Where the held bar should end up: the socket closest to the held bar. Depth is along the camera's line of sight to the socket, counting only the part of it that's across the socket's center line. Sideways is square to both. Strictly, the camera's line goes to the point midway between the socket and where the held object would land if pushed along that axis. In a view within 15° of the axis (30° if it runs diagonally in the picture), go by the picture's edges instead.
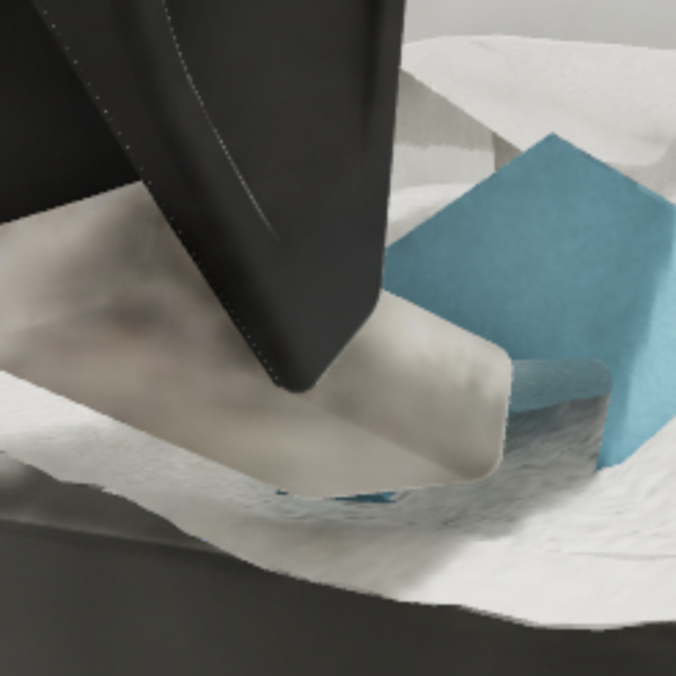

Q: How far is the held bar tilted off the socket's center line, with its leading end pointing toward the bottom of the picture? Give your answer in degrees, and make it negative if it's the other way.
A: -0.3
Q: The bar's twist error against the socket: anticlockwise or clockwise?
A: The twist error is anticlockwise.
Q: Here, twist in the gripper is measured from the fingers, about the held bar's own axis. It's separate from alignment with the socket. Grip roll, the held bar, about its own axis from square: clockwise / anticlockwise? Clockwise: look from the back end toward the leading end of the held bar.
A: Anticlockwise
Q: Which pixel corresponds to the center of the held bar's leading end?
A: (413, 431)
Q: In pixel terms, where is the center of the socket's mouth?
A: (487, 432)
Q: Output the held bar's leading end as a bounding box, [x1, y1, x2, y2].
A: [312, 354, 522, 503]
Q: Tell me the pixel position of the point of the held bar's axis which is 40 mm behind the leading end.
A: (114, 292)
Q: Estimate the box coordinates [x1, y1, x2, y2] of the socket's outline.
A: [370, 357, 617, 511]
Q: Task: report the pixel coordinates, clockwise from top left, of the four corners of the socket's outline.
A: (399, 362), (617, 357), (587, 511), (370, 499)
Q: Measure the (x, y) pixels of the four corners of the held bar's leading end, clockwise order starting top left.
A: (325, 387), (522, 354), (511, 482), (312, 503)
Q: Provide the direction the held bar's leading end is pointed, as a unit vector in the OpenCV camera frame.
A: [0.68, 0.24, 0.69]
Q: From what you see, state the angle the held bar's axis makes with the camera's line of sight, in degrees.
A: 42.3°
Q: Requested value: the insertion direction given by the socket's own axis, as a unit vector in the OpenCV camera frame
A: [0.68, 0.24, 0.69]
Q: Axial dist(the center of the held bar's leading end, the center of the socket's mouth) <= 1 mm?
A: No
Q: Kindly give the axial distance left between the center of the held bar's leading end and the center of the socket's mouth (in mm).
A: 11.6 mm
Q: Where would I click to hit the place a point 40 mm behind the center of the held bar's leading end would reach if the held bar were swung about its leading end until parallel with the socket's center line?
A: (114, 290)
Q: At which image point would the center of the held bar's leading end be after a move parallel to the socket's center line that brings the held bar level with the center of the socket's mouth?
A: (482, 463)
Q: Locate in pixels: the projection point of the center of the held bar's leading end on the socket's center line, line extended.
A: (419, 398)
